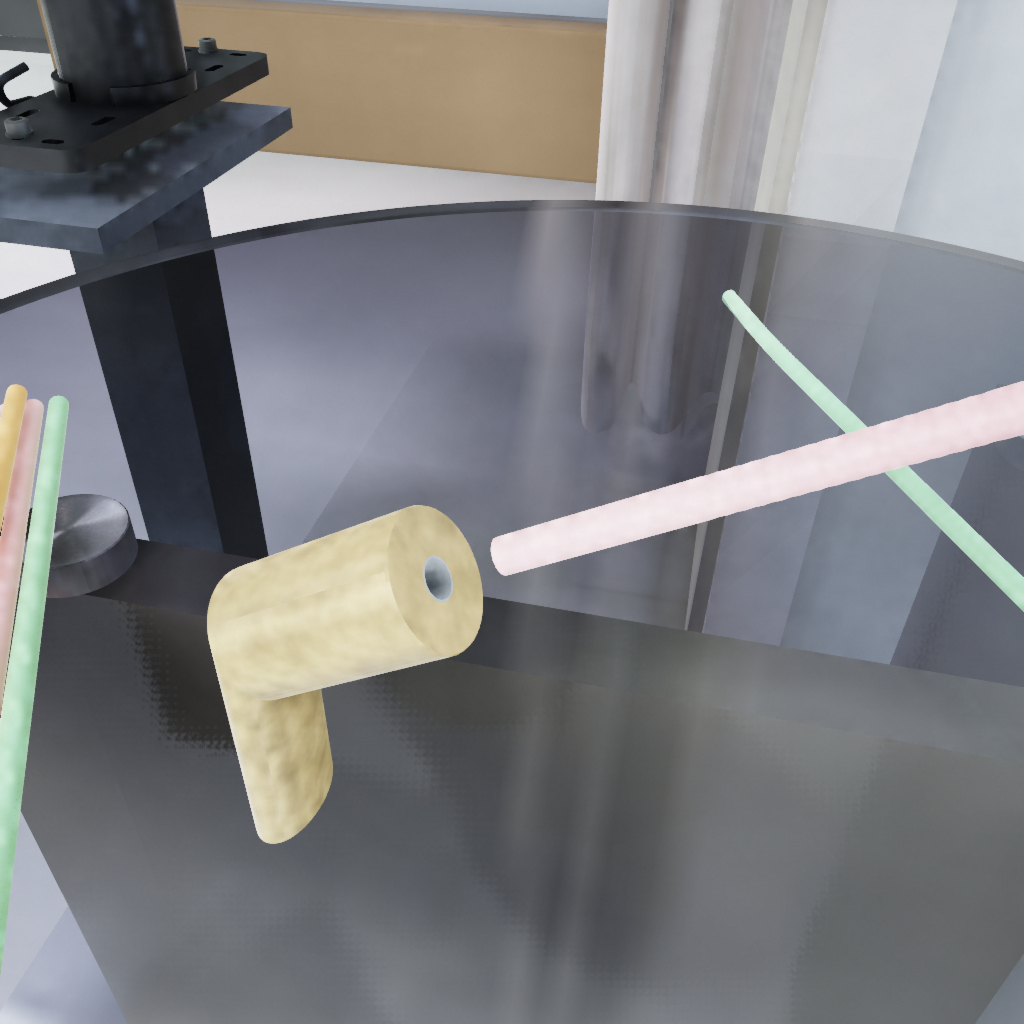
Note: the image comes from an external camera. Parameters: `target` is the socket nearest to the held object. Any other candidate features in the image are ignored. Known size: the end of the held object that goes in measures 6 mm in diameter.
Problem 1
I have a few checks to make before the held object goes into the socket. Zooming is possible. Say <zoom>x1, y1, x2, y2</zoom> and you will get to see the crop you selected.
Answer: <zoom>380, 350, 730, 700</zoom>
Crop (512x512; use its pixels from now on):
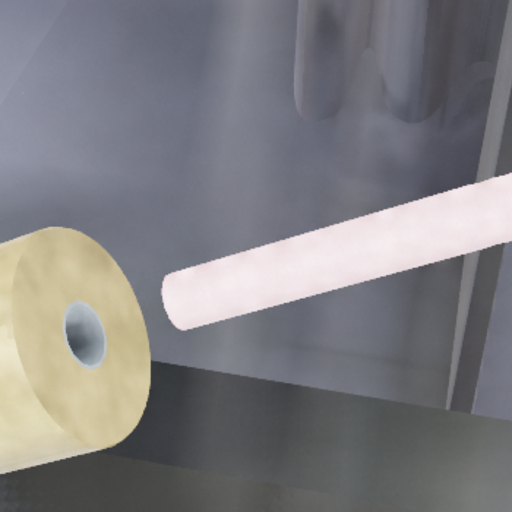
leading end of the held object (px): (177,301)
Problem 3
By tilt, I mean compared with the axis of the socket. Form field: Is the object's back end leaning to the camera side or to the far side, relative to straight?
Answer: The back end leans 3° to the far side.
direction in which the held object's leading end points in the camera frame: [-0.85, 0.26, 0.45]
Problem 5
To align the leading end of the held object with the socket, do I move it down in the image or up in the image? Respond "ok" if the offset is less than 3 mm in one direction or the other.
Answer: ok
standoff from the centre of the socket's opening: 1.24 cm
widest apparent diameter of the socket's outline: 63 px
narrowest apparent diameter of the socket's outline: 36 px
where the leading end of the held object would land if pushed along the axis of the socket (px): (81,330)
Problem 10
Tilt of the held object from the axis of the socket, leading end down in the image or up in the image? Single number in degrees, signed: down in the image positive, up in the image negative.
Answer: -1
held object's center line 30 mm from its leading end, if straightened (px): (448,220)
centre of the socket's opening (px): (85,335)
